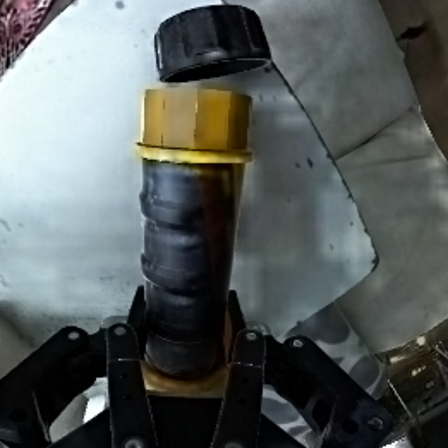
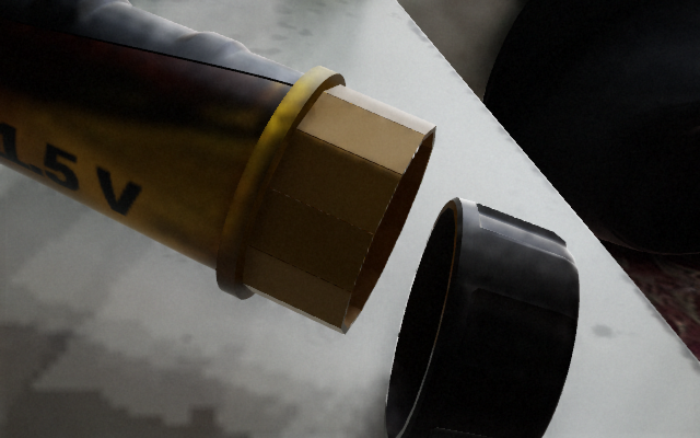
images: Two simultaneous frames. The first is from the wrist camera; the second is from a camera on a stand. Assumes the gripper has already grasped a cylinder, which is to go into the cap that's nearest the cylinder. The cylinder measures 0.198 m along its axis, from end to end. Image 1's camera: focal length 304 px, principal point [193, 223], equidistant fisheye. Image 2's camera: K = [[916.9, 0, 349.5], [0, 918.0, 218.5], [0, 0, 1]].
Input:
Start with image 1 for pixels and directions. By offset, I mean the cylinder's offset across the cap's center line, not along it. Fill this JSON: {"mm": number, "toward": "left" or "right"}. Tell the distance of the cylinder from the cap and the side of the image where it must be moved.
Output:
{"mm": 9.7, "toward": "right"}

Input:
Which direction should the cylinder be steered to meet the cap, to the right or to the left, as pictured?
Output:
It should be steered to the right.

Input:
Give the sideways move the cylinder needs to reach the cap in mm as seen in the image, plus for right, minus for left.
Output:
+9.7 mm

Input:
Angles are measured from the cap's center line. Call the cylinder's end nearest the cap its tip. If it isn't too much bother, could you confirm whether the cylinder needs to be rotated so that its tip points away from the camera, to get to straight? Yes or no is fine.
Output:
No

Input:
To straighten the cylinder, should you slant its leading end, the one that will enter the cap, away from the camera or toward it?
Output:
toward

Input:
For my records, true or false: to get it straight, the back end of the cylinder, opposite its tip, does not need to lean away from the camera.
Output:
False

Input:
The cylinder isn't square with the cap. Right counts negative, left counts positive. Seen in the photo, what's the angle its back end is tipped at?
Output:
14.4°

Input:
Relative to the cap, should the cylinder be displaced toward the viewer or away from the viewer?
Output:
Away from the viewer

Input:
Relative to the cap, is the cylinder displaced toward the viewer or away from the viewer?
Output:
Toward the viewer

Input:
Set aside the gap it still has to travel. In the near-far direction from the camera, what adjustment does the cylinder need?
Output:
Move it farther from the camera.
